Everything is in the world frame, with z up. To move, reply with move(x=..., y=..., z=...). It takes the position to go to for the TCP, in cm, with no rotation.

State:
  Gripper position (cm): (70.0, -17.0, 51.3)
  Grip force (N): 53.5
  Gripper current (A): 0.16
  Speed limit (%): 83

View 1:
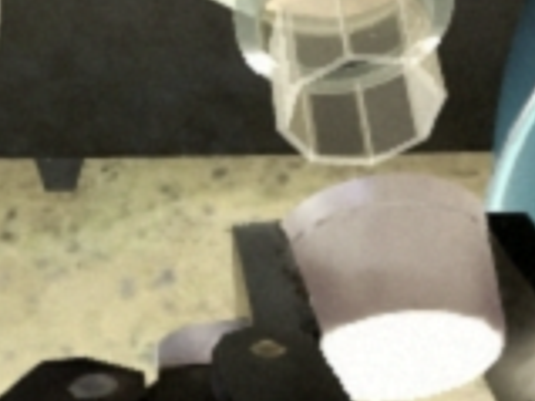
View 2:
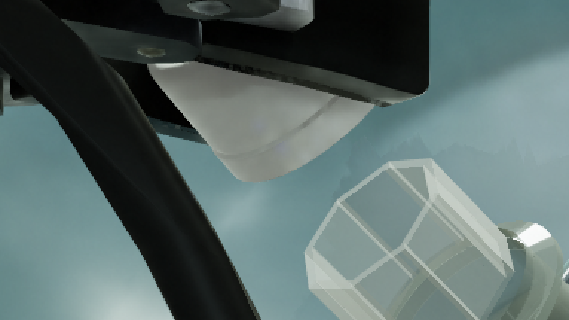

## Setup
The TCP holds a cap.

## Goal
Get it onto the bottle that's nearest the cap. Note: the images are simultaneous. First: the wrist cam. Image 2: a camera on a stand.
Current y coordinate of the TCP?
-17.0 cm
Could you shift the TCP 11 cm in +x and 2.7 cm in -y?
move(x=81.0, y=-19.7, z=51.3)
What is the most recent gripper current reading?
0.16 A
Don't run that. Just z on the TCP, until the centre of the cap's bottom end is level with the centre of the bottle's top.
move(x=70.0, y=-17.0, z=49.8)
